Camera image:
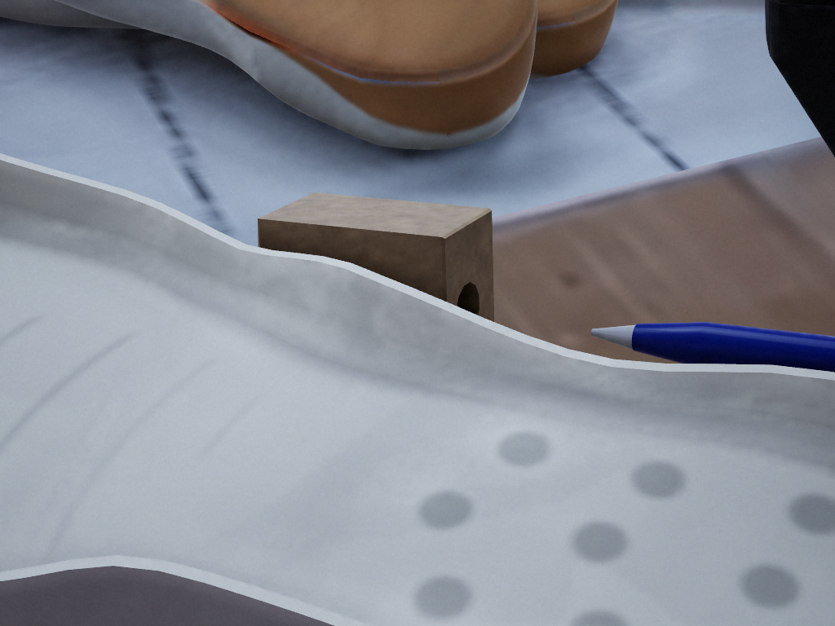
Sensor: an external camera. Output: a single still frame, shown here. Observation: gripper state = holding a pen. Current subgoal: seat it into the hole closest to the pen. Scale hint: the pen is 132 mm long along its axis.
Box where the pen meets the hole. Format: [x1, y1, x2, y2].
[300, 130, 700, 530]
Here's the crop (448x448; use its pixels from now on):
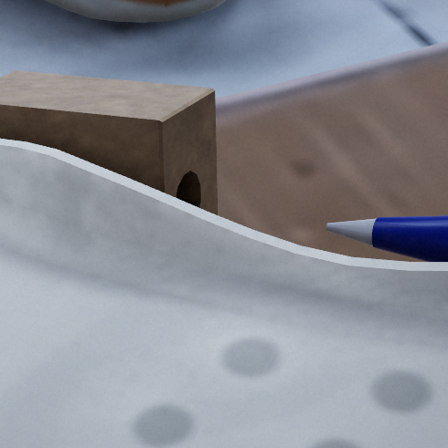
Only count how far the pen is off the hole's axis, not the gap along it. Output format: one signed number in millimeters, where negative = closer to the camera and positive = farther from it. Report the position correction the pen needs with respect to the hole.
-2.8
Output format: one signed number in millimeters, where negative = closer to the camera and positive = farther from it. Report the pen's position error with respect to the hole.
2.8
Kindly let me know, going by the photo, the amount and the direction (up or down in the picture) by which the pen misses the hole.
Down, 1.2 mm
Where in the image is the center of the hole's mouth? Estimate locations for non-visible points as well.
x=188, y=202
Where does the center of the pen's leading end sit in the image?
x=327, y=226
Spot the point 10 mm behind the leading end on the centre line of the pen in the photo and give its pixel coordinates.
x=389, y=234
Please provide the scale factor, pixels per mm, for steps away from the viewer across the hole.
2.6
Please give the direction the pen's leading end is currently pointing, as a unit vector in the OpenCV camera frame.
[-0.89, -0.11, 0.44]
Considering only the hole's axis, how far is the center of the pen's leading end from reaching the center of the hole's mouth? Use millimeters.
22.6 mm
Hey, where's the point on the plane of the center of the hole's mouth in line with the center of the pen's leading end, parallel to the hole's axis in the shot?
x=194, y=210
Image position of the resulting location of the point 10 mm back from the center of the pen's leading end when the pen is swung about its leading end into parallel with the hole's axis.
x=389, y=234
